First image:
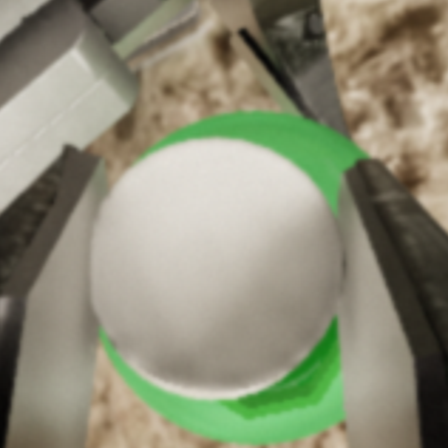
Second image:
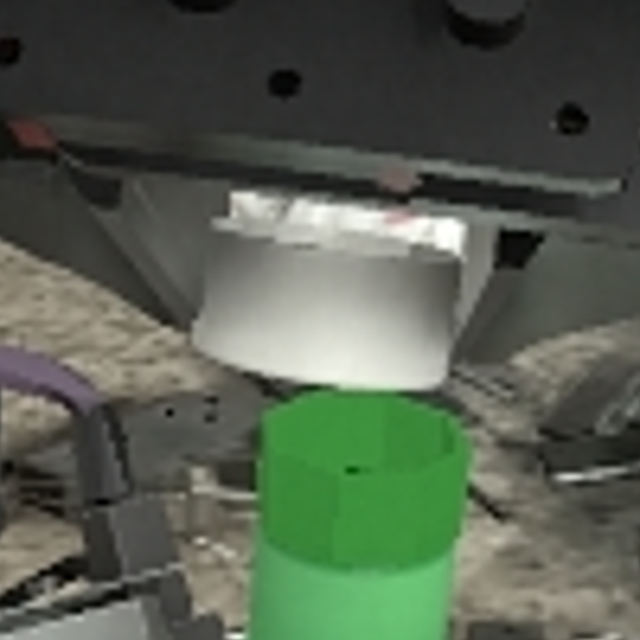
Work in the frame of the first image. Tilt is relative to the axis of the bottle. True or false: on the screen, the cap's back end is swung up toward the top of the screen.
True

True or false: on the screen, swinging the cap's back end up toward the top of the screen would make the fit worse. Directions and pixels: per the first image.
True

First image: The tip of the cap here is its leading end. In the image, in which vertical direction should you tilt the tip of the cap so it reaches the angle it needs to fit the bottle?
Up

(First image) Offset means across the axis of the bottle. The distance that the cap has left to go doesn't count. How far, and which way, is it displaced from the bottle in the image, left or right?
6.5 mm left

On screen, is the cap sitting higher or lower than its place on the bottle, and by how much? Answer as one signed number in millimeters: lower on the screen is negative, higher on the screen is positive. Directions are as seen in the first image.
+6.3 mm

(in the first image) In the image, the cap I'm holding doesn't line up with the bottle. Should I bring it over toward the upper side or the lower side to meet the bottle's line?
lower

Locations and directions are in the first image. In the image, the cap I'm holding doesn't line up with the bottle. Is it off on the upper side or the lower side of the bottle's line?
upper

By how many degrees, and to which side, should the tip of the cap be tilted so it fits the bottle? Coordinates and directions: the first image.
3° to the right

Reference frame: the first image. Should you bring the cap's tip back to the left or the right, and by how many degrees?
The right, 3°

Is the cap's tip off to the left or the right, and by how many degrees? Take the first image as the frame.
The left, 3°
